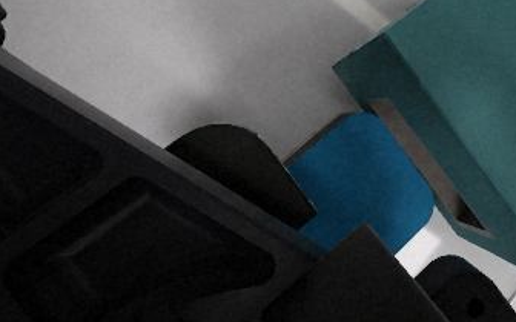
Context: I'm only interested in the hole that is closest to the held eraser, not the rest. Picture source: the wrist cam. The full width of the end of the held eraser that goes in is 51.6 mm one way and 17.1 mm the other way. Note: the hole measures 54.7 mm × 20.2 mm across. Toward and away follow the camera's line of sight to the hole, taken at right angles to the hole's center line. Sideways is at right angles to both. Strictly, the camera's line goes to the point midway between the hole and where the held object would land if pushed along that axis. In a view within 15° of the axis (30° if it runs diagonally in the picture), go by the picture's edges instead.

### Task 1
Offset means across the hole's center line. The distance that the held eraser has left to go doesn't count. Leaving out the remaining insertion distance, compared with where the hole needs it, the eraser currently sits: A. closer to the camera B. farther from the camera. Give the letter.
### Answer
B

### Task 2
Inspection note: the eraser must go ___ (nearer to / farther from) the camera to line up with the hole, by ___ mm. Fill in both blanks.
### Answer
Nearer to, 14.5 mm

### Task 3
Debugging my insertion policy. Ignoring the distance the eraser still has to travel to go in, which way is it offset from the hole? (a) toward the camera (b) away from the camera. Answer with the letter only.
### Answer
b

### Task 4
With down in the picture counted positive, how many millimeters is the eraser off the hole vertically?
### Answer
-10.3 mm

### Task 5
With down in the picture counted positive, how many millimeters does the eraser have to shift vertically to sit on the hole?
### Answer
10.3 mm

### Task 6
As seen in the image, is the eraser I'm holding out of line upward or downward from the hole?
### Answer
upward
